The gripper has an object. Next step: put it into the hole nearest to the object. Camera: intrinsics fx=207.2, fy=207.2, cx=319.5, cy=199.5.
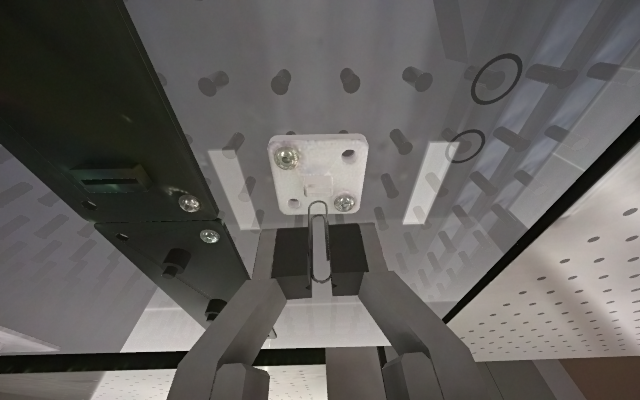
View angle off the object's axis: 42°
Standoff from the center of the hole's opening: 5.6 mm
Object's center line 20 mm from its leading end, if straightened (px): (317, 240)
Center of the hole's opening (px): (318, 190)
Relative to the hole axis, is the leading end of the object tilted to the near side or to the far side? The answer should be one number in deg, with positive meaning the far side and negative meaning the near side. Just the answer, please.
-1
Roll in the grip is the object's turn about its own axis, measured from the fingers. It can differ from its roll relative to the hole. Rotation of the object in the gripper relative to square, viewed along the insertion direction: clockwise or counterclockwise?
Counterclockwise
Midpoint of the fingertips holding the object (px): (318, 232)
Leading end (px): (317, 200)
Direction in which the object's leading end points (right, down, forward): [-0.04, -0.67, 0.74]
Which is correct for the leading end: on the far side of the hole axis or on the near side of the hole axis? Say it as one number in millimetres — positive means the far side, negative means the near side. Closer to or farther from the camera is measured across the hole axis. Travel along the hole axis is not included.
0.8
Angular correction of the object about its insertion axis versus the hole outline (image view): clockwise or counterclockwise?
clockwise
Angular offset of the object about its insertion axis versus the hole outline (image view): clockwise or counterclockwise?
counterclockwise
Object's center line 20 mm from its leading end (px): (319, 241)
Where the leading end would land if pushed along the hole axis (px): (317, 192)
